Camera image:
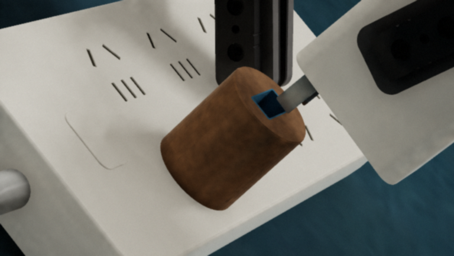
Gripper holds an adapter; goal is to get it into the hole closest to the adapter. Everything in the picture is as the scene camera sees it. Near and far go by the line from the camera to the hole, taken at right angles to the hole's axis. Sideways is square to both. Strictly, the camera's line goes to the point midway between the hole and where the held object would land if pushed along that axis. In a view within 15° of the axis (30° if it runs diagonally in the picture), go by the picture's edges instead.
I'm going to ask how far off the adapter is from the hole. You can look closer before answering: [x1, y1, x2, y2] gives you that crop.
[220, 10, 380, 170]
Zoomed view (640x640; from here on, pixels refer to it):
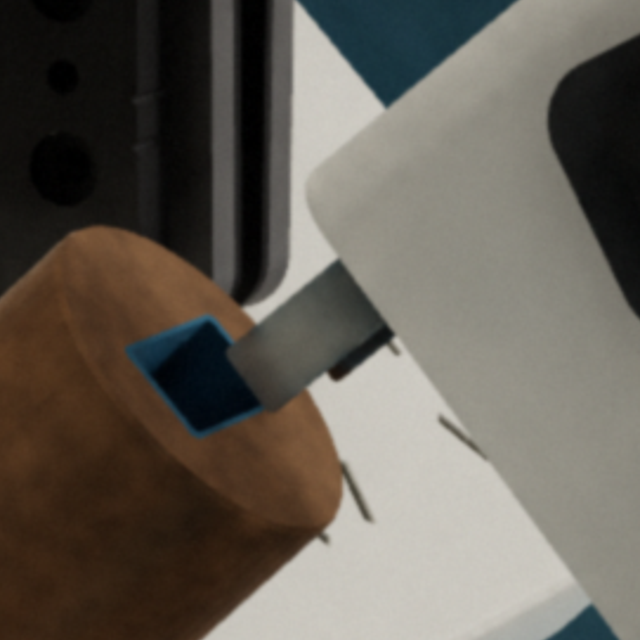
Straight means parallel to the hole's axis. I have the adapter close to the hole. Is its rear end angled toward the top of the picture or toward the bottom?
Bottom
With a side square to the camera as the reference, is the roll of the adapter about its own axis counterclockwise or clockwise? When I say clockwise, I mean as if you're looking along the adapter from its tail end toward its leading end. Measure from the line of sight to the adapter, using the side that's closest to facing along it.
Clockwise
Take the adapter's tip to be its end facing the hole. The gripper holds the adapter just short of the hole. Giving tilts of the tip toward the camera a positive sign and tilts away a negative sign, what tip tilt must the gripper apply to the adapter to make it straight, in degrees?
+3°
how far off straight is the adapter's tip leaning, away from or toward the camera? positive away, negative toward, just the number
+3°
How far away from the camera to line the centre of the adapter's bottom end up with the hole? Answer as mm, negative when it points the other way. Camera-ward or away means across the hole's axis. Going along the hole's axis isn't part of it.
-1.9
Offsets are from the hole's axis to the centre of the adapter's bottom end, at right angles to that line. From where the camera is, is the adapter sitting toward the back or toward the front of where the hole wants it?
back
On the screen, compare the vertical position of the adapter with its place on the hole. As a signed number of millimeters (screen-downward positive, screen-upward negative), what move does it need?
-3.7 mm
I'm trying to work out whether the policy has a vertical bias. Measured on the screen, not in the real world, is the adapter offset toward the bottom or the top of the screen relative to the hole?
Bottom
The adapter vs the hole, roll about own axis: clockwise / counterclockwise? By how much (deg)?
0°
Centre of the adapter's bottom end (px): (281, 367)
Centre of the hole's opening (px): (203, 375)
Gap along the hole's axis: 4.6 mm
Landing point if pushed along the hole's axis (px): (241, 403)
